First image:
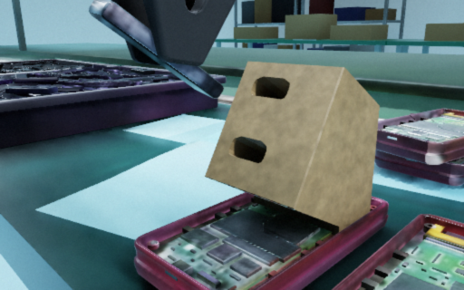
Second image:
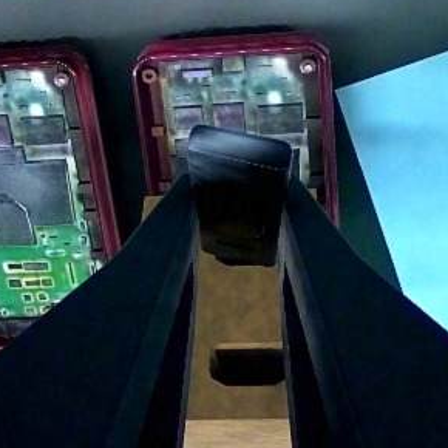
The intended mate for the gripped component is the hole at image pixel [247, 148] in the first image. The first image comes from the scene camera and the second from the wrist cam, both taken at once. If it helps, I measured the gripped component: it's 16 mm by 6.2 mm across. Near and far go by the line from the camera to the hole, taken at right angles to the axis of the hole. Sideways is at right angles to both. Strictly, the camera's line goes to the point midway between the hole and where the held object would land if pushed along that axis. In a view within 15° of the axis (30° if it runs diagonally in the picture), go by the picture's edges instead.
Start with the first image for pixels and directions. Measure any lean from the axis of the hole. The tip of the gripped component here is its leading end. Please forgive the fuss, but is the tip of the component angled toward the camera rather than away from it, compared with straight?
Yes
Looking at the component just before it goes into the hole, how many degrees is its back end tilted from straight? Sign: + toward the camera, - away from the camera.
-7.9°
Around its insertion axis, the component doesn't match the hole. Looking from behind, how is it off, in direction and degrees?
Clockwise by 12.4°
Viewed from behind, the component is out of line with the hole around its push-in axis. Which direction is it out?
Clockwise
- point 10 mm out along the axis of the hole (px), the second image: x=246, y=230
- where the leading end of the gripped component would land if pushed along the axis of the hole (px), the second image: x=253, y=301
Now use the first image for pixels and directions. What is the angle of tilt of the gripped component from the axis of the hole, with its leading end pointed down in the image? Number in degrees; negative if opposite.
+4.1
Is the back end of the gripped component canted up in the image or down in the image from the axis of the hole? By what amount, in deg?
4.1° up
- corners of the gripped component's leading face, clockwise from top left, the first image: x=204, y=78, x=227, y=87, x=218, y=101, x=196, y=90
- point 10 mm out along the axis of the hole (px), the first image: x=232, y=140
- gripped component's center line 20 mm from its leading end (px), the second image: x=239, y=212
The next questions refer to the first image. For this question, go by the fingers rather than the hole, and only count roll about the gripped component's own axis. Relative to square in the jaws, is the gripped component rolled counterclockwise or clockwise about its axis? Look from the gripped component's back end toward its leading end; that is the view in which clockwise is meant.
clockwise
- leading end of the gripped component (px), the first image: x=211, y=89
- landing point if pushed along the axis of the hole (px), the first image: x=257, y=118
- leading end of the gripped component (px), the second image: x=239, y=249
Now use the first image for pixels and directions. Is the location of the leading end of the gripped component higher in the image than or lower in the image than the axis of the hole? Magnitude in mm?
12.5 mm higher
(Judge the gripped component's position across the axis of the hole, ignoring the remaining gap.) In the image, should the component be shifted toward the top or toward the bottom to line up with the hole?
Toward the bottom
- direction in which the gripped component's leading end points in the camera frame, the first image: [0.66, 0.42, 0.63]
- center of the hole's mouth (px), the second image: x=250, y=248
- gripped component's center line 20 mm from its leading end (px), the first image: x=168, y=57
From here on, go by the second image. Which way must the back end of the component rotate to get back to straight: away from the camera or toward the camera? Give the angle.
Away from the camera, 7.3°
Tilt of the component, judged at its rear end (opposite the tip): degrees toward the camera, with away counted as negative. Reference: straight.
7.3°
